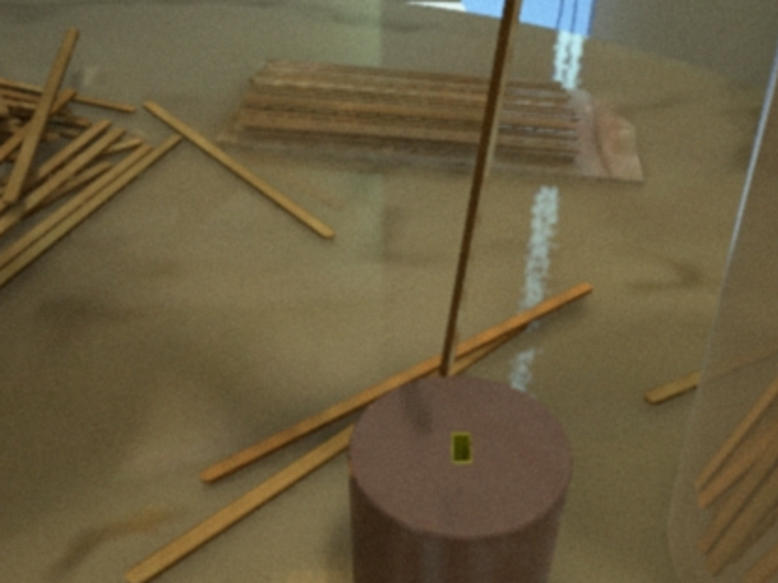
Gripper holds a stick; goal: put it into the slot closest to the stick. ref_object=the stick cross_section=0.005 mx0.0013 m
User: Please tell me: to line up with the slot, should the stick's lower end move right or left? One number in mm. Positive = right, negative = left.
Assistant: +3.7

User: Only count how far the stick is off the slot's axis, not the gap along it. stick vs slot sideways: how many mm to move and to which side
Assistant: 3.7 mm, right

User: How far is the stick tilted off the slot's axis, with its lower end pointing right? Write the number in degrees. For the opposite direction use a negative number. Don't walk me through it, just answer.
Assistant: -5

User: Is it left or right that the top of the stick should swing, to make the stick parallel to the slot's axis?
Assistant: left

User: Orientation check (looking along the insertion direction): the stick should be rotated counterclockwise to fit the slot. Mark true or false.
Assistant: True

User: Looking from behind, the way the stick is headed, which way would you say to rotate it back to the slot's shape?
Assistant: Counterclockwise.

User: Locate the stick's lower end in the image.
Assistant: (445, 373)

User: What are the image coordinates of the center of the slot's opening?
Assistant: (461, 447)

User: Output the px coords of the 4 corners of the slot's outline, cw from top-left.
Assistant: (452, 434), (469, 434), (470, 461), (453, 461)

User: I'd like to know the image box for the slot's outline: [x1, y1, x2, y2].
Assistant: [452, 434, 470, 461]

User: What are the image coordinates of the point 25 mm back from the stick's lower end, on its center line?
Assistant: (469, 245)

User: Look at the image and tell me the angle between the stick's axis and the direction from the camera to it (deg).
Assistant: 50

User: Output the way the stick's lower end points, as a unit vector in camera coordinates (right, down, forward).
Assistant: [-0.17, 0.75, 0.64]

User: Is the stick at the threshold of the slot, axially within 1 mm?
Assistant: no

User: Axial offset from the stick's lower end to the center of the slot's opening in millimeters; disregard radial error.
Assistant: 17.3 mm

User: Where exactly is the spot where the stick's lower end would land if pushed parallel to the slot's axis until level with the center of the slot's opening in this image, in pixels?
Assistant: (441, 446)

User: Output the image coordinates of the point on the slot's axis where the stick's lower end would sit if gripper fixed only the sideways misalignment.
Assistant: (467, 375)
